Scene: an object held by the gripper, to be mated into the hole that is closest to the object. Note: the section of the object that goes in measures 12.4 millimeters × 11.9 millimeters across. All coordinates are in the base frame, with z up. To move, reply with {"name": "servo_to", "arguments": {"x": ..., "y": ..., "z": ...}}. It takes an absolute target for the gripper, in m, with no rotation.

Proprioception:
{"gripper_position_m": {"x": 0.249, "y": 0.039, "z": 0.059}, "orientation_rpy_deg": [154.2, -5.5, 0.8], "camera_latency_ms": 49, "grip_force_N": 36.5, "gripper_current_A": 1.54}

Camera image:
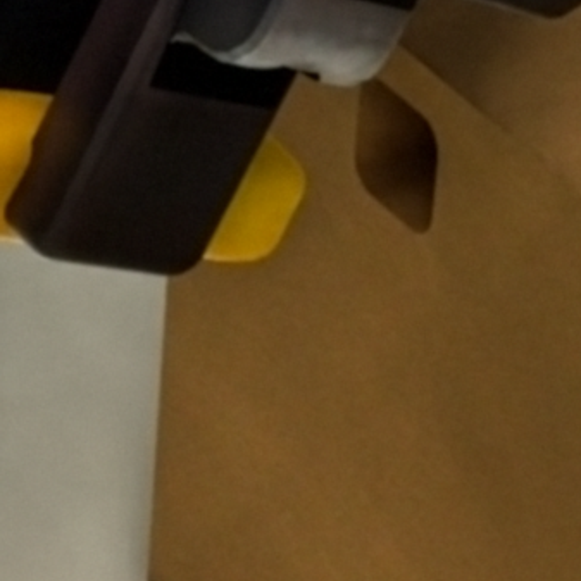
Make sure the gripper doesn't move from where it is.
{"name": "servo_to", "arguments": {"x": 0.249, "y": 0.039, "z": 0.059}}

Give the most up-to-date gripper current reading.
1.54 A
